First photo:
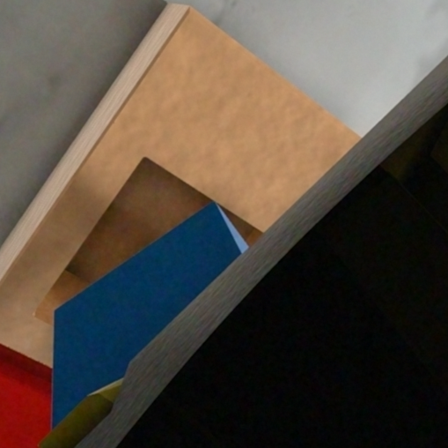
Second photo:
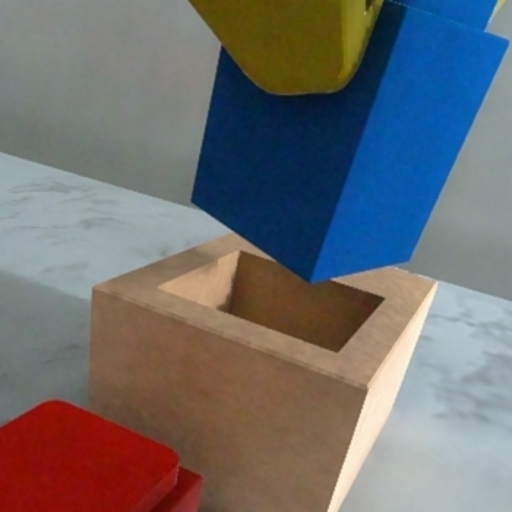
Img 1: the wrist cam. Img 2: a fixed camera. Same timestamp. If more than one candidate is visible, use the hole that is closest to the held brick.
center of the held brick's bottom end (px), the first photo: (186, 316)
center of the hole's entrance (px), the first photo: (169, 284)
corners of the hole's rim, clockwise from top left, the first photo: (144, 155), (298, 255), (192, 396), (31, 315)
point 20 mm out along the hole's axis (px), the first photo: (181, 339)
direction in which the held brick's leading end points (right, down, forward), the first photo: [-0.26, -0.40, 0.88]
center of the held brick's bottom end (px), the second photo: (302, 232)
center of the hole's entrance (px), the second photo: (280, 293)
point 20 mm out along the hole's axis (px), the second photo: (303, 191)
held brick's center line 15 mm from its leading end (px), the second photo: (328, 152)
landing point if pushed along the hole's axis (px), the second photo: (288, 294)
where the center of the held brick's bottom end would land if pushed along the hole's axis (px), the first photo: (178, 284)
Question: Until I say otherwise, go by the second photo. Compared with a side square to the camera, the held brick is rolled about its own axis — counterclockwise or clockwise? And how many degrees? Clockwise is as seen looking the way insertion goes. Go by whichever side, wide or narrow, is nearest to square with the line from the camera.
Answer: clockwise, 35.7°
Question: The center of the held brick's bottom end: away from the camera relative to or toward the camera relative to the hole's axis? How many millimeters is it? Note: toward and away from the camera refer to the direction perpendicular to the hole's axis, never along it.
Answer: away, 0.4 mm
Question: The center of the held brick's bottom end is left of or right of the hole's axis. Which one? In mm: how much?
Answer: right, 1.6 mm
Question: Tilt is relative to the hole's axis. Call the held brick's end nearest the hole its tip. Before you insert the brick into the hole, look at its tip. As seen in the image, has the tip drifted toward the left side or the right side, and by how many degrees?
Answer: The left side, 5.2 degrees
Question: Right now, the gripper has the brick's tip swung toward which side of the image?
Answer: Left
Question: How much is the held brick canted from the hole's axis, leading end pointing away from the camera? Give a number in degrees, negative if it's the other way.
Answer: +5.6
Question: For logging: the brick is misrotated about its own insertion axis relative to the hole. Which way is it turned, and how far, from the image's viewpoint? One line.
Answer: clockwise 20.1 degrees
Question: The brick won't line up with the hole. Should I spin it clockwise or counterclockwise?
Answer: Spin it 20.1° counterclockwise.
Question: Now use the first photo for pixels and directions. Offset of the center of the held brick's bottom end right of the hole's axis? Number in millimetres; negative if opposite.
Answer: +1.6
